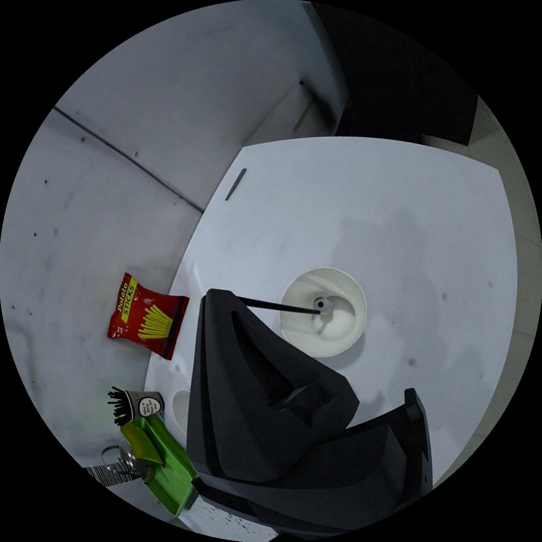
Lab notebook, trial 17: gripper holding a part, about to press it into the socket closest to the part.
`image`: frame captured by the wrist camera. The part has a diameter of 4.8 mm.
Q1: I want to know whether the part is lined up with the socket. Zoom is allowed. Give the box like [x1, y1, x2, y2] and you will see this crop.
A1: [280, 260, 380, 360]
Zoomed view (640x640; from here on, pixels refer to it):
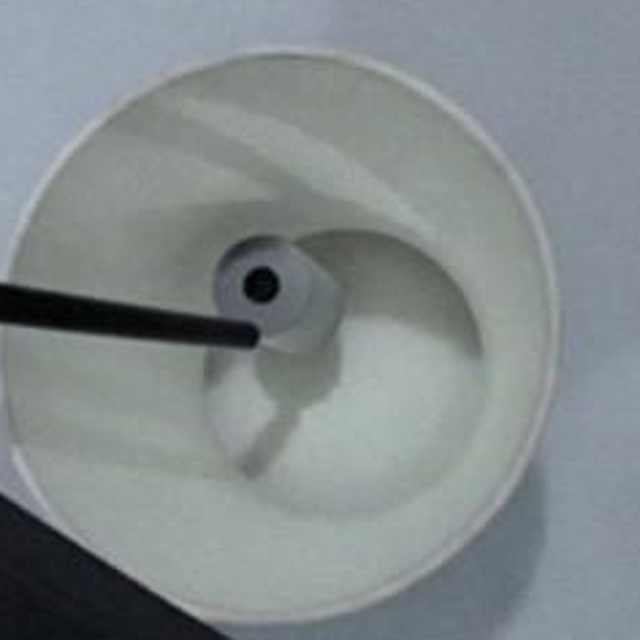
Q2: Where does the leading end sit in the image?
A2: (246, 336)
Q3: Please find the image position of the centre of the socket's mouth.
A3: (261, 285)
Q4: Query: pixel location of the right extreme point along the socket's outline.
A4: (280, 283)
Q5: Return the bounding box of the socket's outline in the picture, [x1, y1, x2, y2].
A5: [242, 266, 280, 304]
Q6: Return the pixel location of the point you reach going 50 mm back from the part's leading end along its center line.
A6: (70, 313)
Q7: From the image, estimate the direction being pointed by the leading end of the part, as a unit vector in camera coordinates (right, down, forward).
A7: [0.63, 0.24, 0.74]
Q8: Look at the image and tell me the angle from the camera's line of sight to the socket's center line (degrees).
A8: 14.3 degrees
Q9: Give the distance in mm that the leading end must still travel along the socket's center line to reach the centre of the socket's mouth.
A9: Hard to tell from nearly end-on: probably 0 to 14 mm. A look from the side would settle it.
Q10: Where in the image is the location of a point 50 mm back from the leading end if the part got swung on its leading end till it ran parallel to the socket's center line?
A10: (151, 298)
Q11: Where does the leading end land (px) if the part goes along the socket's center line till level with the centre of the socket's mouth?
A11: (251, 338)
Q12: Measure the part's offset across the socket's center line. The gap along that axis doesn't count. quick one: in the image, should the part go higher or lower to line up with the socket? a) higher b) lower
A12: a
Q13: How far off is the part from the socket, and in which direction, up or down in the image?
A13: 8.3 mm down
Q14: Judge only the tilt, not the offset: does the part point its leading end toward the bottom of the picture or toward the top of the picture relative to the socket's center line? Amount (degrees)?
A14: Up, 0.9 degrees
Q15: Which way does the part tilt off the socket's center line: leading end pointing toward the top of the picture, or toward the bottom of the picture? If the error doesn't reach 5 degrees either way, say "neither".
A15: neither
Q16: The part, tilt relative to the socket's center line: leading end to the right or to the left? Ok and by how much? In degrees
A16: Right, 12.2 degrees
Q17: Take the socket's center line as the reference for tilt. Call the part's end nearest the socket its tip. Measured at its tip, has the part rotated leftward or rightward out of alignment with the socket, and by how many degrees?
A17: Rightward, 12.2°
